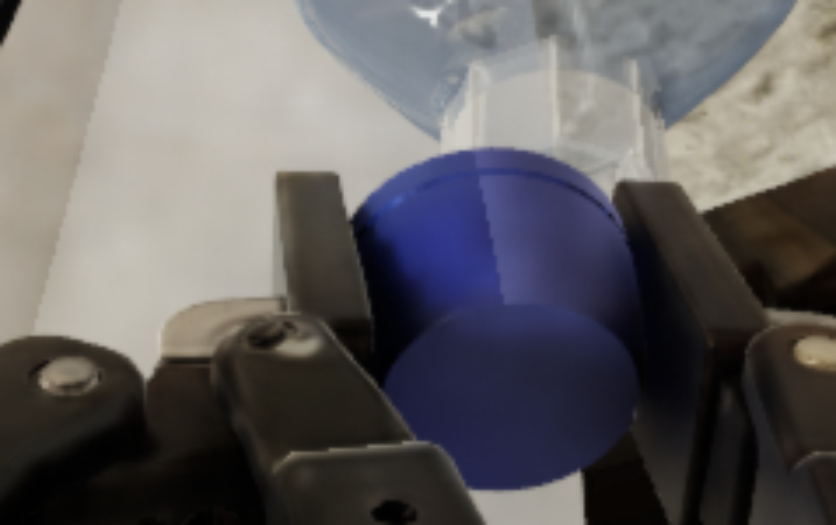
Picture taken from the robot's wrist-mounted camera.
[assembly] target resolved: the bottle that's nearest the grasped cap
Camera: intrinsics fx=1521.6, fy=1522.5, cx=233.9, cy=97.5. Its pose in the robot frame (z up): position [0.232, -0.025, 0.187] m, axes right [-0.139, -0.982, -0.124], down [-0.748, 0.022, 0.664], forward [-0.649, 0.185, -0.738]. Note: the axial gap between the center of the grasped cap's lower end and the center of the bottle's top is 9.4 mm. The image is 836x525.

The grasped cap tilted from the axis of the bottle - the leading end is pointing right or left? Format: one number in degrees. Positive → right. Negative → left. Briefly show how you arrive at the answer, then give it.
Leading end at [478, 261]
20 mm back along its center line: [506, 390]
If it were straight, that would be at [477, 410]
The difference has a component of 29.3 px right
At about 10.27 px/mm, that's 29.3 / 10.27 = 2.9 mm
Its tail end leans asin(2.9 / 20) = 8° that way, so its leading end points left
Final answer: -8
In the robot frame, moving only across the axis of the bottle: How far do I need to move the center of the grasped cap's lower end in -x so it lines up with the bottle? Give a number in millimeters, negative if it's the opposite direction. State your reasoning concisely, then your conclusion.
Move right ≈ 8.6 mm, along [-0.01, -1.00, 0.00]
Move away from the camera ≈ 3.4 mm, along [-1.00, 0.01, 0.00]
x: 8.6 × -0.01 + 3.4 × -1.0 = -3.5 mm
Final answer: 3.5
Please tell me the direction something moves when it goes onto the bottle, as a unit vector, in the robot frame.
[0.00, 0.00, -1.00]
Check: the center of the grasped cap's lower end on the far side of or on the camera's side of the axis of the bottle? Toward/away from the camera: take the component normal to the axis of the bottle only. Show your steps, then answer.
Leading end at [478, 261], bottle at [556, 220]
Gap along the axis ≈ 9.4 mm
Pushed straight on, it lands at [479, 199]
Its miss has a component of 20.8 px towards the camera
Scale that way ≈ 6.15 px/mm
Offset = 20.8 / 6.15 = 3.4 mm
Final answer: Camera's side
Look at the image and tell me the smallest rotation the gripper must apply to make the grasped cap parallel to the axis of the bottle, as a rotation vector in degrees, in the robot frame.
[-8, -8, 0]
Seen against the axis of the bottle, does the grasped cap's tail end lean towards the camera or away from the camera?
Towards
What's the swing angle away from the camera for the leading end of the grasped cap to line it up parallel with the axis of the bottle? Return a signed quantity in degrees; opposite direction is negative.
-8
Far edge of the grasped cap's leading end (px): [485, 367]
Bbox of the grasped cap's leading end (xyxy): [333, 141, 623, 368]
